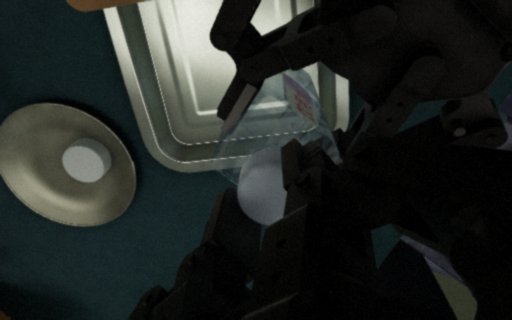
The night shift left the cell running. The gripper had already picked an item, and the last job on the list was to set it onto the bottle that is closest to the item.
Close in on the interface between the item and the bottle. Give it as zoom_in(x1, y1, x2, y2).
zoom_in(200, 90, 350, 240)
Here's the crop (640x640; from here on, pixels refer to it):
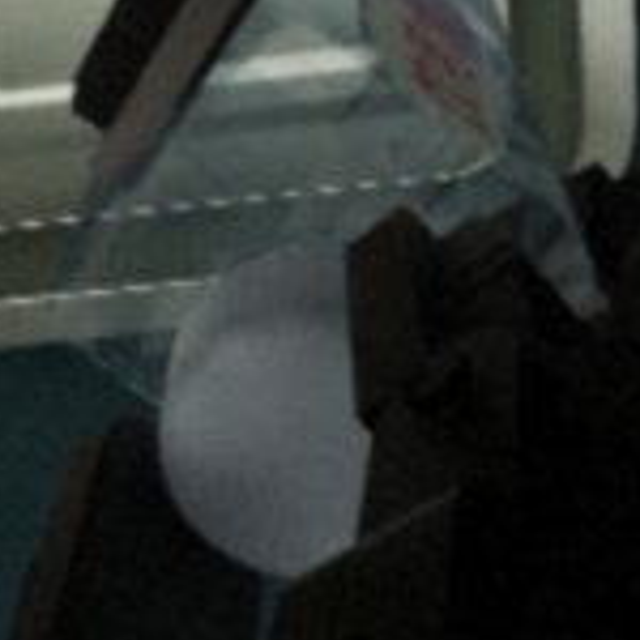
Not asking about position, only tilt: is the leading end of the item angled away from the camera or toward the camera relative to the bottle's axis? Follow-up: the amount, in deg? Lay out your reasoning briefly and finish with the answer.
If it were straight, the item would be seen about 30° from end-on
It's seen about 26° from end-on
Its back end leans 30 - 26 = 4° toward the camera, so its leading end points away from the camera
Answer: 4° away
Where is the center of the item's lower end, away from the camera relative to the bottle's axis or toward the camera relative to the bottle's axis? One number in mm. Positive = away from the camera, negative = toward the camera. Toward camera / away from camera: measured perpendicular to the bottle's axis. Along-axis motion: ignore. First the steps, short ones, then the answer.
Leading end at (312, 379), bottle at (314, 321)
Gap along the axis ≈ 12.7 mm
Pushed straight on, it lands at (312, 321)
Its miss has a component of 0.9 px toward the camera
Scale that way ≈ 8.05 px/mm
Offset = 0.9 / 8.05 = 0.1 mm
Answer: -0.1
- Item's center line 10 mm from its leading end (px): (311, 425)
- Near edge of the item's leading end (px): (312, 245)
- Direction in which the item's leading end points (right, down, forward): [0.05, -0.39, 0.92]
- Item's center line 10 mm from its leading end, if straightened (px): (311, 431)
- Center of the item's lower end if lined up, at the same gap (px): (314, 380)
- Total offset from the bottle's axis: 0.3 mm
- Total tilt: 4°
